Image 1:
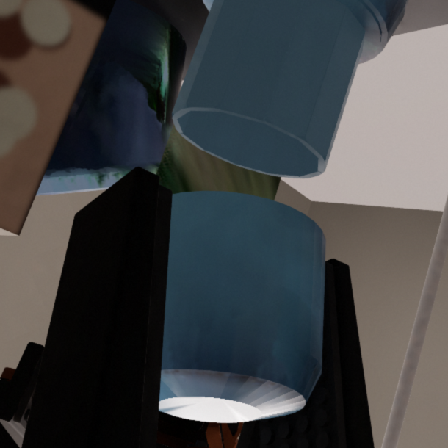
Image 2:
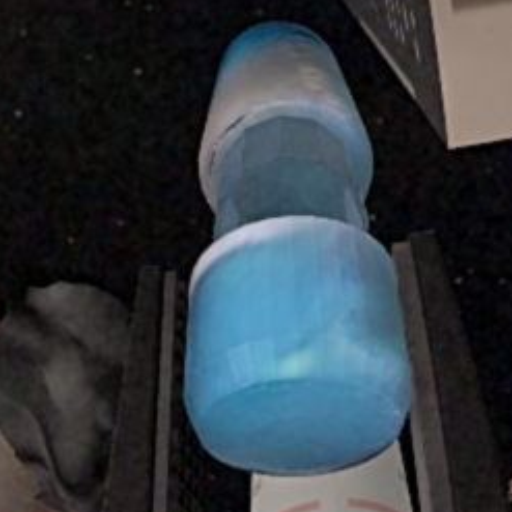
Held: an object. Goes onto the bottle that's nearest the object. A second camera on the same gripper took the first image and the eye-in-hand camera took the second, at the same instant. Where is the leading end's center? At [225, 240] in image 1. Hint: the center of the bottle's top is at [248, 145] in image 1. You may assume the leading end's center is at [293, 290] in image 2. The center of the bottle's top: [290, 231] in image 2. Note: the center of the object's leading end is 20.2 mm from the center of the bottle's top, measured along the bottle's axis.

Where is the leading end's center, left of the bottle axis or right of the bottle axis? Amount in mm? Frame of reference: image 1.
2 mm right
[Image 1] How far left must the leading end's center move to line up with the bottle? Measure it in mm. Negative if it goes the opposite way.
2
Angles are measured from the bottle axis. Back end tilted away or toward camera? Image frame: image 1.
toward
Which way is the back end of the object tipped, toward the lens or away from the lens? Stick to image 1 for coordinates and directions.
Toward the lens
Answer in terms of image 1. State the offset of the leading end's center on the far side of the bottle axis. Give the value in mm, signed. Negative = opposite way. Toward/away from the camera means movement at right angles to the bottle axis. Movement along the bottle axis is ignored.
-2
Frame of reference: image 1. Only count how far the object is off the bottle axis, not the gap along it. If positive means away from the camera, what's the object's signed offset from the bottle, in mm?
-2 mm
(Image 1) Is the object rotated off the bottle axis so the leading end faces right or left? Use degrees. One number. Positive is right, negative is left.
-12
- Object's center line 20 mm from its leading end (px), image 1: [215, 340]
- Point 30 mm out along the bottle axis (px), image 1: [199, 287]
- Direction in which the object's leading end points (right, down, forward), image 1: [0.07, -0.87, 0.48]
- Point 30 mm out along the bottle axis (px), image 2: [296, 307]
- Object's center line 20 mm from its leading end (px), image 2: [298, 380]
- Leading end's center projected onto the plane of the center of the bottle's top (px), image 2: [290, 241]
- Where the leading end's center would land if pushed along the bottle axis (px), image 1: [256, 145]
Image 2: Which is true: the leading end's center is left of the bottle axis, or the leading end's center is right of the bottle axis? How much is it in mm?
0 mm
